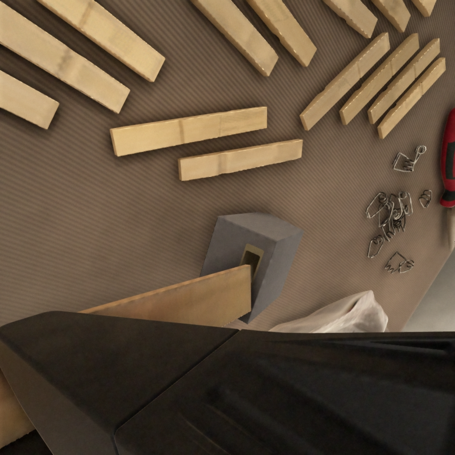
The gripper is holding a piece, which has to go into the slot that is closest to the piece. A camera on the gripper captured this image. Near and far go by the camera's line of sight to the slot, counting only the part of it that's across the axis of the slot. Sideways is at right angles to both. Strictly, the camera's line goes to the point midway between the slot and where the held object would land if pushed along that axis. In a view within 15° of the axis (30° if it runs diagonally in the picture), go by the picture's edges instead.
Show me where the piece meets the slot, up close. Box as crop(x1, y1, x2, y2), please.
crop(140, 210, 280, 350)
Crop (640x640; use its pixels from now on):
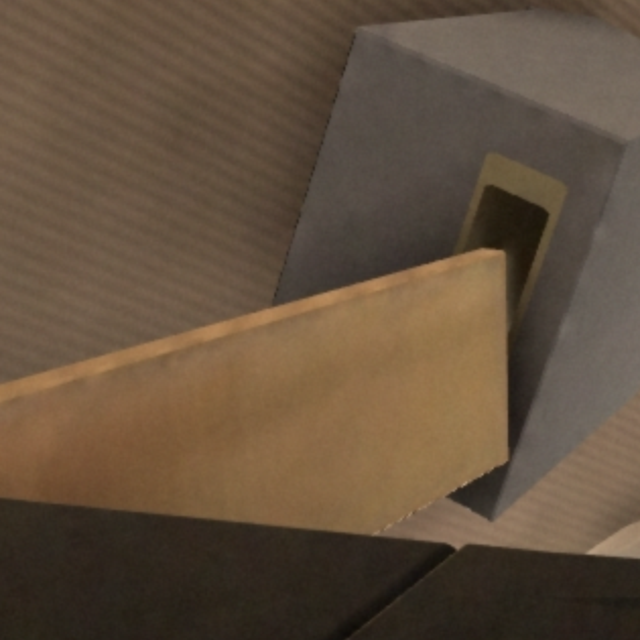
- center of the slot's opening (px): [479, 311]
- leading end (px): [494, 355]
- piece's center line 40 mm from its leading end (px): [203, 475]
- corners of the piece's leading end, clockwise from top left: [480, 247], [505, 249], [508, 462], [483, 458]
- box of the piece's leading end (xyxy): [480, 247, 508, 462]
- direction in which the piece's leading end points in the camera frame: [0.53, -0.04, 0.84]
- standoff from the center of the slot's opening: 3.5 mm
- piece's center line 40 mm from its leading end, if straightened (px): [255, 506]
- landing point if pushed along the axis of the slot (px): [509, 345]
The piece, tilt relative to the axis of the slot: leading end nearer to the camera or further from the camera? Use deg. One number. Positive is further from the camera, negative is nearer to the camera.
-3.9
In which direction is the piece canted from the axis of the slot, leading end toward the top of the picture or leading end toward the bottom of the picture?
down
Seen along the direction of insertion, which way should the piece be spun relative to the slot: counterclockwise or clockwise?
It should be spun clockwise.
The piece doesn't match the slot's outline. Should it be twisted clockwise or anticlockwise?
clockwise
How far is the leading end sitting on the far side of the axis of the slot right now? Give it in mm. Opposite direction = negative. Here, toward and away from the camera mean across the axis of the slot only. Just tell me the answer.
-0.9
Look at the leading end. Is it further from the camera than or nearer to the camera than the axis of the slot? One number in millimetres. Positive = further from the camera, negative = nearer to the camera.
-0.9
